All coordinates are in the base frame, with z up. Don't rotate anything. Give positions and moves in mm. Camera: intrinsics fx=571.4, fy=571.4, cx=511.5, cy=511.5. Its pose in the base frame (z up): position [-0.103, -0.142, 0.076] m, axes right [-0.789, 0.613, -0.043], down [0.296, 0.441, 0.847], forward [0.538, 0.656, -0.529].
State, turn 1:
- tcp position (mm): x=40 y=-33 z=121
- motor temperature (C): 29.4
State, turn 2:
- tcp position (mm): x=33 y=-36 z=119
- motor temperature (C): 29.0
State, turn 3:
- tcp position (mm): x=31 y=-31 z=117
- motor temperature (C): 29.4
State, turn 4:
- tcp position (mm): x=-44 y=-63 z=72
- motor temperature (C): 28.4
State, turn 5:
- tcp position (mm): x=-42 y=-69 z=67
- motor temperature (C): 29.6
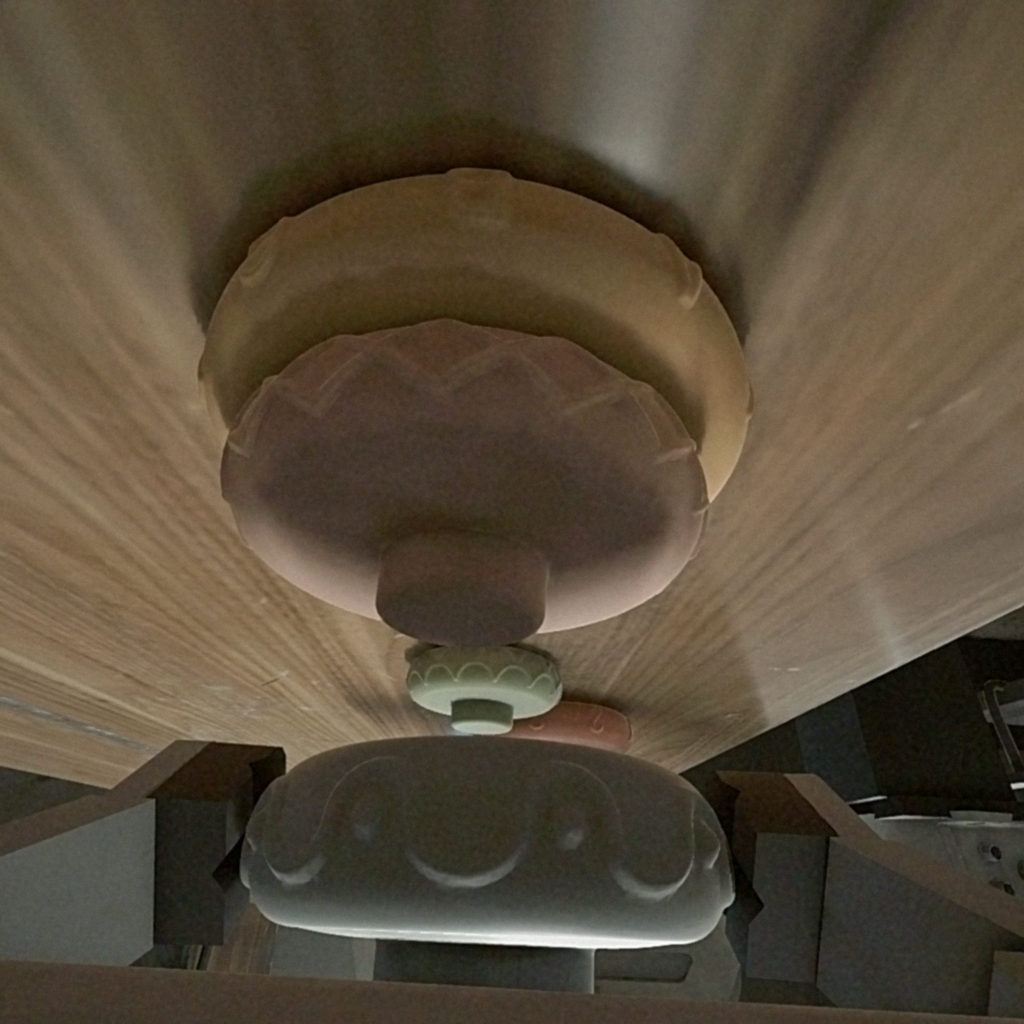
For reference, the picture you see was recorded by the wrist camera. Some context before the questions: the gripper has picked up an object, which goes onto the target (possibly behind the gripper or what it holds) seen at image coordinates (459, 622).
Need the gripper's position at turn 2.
x=33 y=-36 z=119

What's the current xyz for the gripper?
x=-42 y=-69 z=67

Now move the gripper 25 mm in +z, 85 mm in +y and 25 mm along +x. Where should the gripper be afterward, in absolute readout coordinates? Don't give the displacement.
x=-17 y=16 z=92
